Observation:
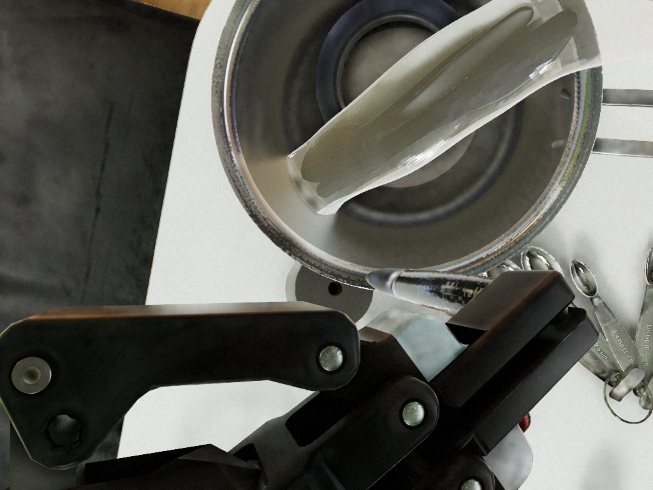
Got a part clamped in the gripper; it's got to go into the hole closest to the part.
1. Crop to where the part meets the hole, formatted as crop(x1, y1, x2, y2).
crop(290, 230, 400, 340)
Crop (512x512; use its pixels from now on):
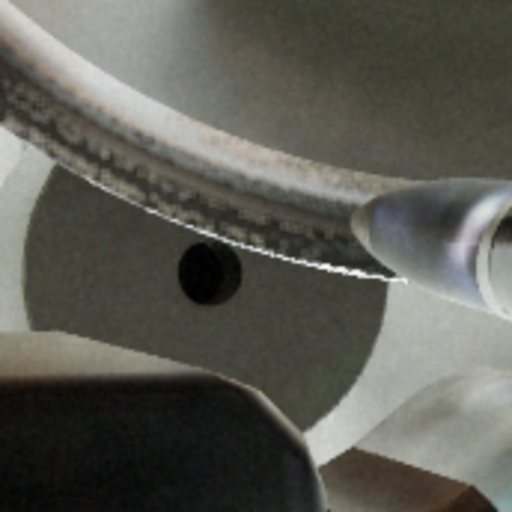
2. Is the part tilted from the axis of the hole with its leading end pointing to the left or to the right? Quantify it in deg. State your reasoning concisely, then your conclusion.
Leading end at [365, 222]
30 mm back along its center line: [462, 239]
If it were straight, that would be at [472, 214]
The difference has a component of 9.5 px to the left
At about 10.44 px/mm, that's 9.5 / 10.44 = 0.9 mm
Its tail end leans asin(0.9 / 30) = 2° that way, so its leading end points to the right
Final answer: right, 2°
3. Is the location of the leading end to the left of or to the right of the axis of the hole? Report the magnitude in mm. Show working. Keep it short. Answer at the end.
Leading end at [365, 222], hole at [210, 272]
Gap along the axis ≈ 75.3 mm
Pushed straight in, it lands at [181, 235]
Its miss has a component of 29.1 px to the left
Scale that way ≈ 7.34 px/mm
Offset = 29.1 / 7.34 = 4.0 mm
Final answer: left, 4.0 mm
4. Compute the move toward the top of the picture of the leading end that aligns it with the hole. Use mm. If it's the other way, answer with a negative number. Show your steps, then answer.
Leading end at [365, 222], hole at [210, 272]
Gap along the axis ≈ 75.3 mm
Pushed straight in, it lands at [181, 235]
Its miss has a component of 37.3 px toward the top of the picture
Scale that way ≈ 7.57 px/mm
Offset = 37.3 / 7.57 = 4.9 mm
Final answer: -4.9
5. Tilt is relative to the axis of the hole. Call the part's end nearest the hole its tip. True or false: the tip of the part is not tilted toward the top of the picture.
False
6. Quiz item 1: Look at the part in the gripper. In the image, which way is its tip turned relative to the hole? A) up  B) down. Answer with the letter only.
A
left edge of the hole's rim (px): [177, 272]
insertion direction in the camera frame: [-0.24, 0.08, 0.97]
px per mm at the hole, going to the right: 7.3
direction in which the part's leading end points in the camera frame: [-0.21, 0.01, 0.98]
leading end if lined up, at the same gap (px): [402, 270]
